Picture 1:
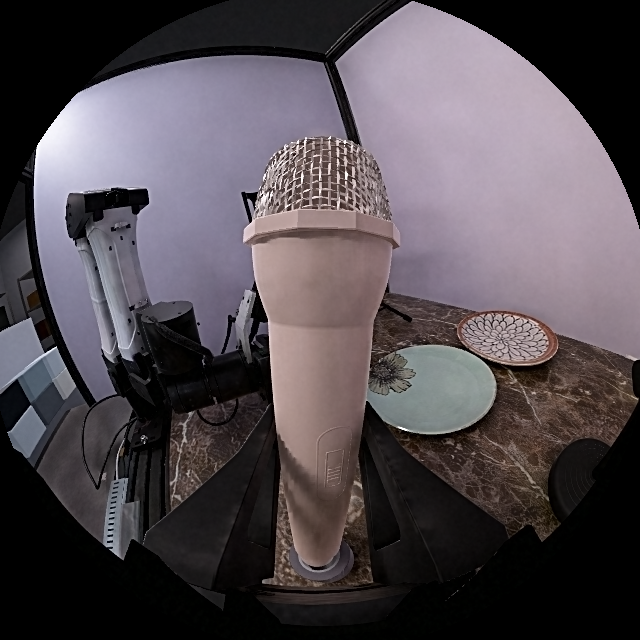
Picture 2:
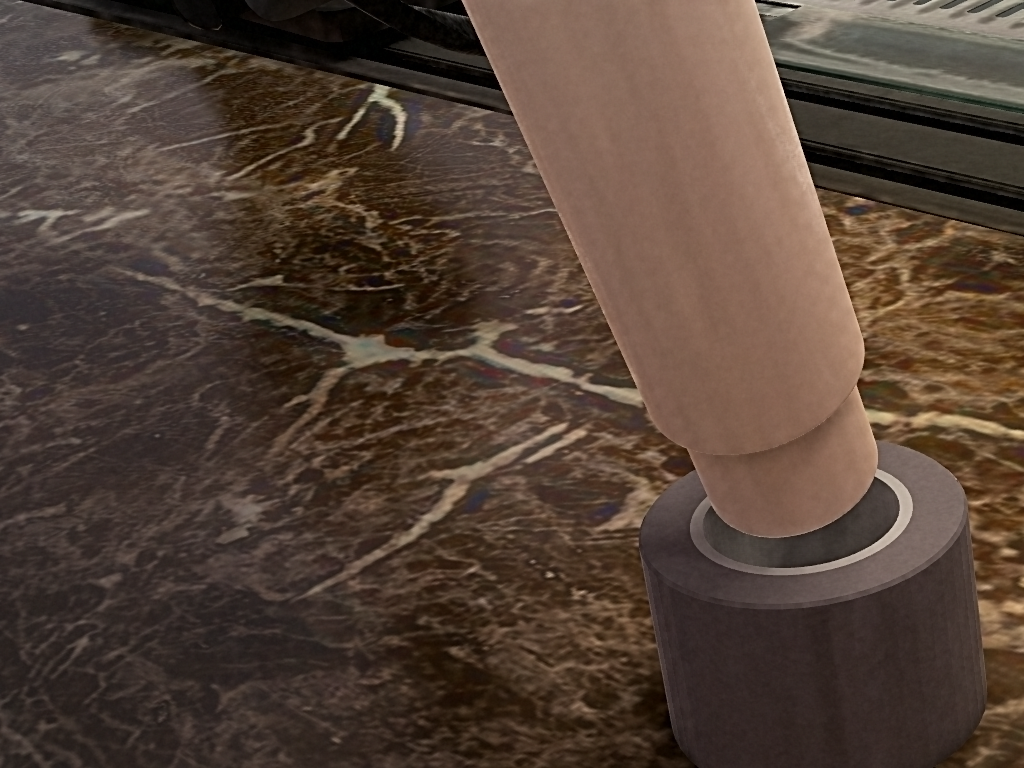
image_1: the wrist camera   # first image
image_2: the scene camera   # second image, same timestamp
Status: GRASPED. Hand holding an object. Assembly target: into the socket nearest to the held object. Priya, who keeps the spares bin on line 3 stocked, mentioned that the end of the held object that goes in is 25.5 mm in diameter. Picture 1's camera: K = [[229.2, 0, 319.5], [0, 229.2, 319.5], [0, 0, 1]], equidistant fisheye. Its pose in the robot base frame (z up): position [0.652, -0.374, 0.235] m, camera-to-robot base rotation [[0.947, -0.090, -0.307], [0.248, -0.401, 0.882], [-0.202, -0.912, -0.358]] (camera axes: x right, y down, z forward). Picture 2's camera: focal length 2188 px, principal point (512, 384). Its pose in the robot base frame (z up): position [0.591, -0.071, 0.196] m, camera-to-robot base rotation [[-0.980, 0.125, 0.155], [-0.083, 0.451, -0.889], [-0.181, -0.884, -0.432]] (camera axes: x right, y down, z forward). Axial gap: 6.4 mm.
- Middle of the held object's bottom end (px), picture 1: (316, 553)
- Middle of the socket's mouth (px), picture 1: (318, 554)
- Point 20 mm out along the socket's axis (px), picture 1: (312, 550)
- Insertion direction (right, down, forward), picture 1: [0.20, 0.91, 0.36]
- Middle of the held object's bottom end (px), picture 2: (794, 476)
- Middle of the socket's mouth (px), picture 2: (800, 515)
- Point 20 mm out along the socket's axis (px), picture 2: (782, 394)
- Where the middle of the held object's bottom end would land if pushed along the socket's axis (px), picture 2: (799, 514)
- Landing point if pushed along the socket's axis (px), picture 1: (318, 554)

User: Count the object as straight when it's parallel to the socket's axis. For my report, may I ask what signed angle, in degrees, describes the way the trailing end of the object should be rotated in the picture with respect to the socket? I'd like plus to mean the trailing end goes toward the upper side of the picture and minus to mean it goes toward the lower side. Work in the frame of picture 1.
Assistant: -12.0°

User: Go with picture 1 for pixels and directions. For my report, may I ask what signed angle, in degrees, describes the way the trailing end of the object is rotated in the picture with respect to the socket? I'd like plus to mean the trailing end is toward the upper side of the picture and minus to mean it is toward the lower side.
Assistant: +12.0°

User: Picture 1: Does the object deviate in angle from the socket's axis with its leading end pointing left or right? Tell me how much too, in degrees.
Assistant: 12.2 degrees left

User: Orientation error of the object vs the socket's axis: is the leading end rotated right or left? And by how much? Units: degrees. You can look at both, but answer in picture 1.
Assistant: 12.2 degrees left
